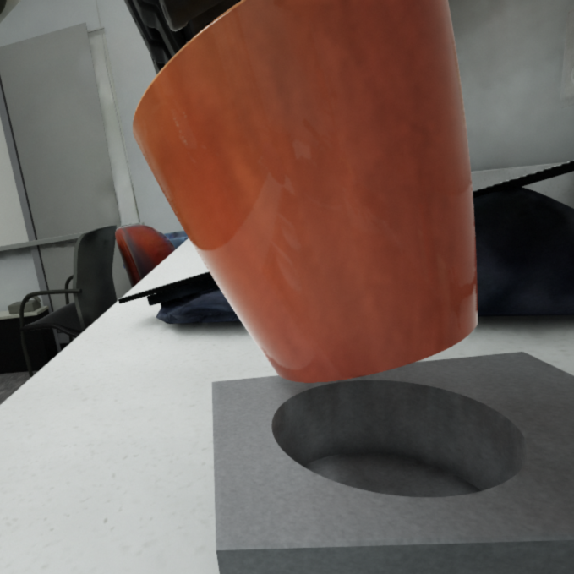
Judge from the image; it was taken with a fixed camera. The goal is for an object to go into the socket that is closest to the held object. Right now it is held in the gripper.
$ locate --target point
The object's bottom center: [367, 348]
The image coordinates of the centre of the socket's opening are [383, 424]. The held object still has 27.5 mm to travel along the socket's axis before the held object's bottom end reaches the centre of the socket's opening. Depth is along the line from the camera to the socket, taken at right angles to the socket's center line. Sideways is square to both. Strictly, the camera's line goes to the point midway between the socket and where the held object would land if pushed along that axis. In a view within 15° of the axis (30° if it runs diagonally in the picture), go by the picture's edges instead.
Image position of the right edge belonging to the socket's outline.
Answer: [523, 435]
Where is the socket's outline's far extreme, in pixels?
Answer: [381, 380]
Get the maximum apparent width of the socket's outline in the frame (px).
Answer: 257 px
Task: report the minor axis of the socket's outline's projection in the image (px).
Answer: 113 px
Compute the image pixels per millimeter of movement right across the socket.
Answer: 3.8
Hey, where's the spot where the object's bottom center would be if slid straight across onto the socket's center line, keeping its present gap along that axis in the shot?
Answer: [381, 339]
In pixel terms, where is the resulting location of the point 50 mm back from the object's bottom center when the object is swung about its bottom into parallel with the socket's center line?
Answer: [361, 157]
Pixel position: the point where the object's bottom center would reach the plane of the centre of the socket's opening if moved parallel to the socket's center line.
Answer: [370, 436]
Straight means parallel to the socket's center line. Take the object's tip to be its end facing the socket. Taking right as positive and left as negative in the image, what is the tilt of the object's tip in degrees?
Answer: 16°
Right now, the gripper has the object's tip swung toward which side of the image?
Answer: Right
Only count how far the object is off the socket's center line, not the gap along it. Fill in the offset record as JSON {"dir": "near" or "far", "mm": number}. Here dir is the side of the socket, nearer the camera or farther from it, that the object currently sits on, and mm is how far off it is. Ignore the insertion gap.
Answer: {"dir": "near", "mm": 7}
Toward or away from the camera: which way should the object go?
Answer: Away from the camera
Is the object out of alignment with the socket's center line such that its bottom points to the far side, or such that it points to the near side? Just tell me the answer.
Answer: Near side
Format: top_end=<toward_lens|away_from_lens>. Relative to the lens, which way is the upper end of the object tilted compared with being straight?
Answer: top_end=away_from_lens
